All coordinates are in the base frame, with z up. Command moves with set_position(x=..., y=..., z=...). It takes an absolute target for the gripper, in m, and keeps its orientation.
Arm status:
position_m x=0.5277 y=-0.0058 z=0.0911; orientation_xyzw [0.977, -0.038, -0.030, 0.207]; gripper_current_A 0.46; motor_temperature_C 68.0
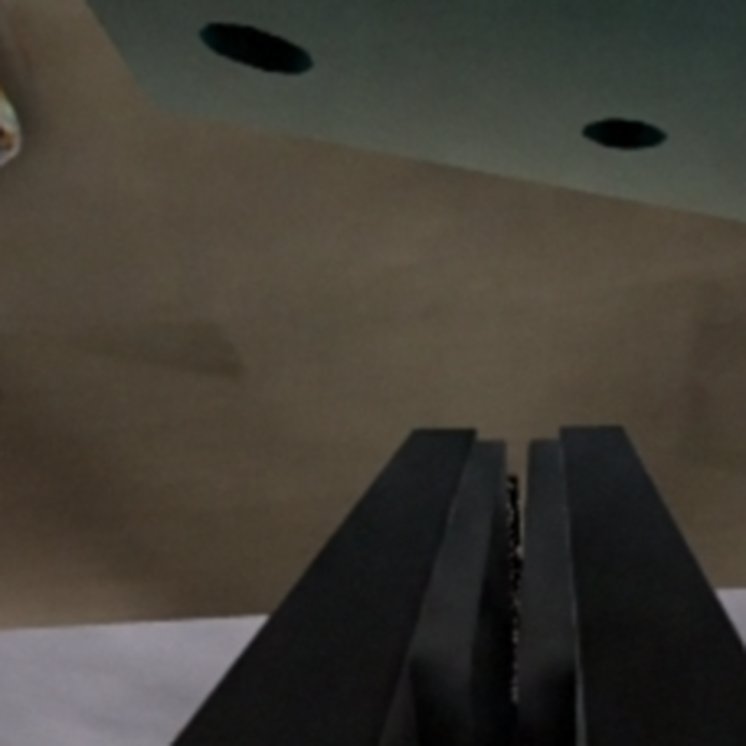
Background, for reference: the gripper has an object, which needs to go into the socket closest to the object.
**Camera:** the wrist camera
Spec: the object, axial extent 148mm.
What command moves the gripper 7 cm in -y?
set_position(x=0.5277, y=-0.0758, z=0.0911)
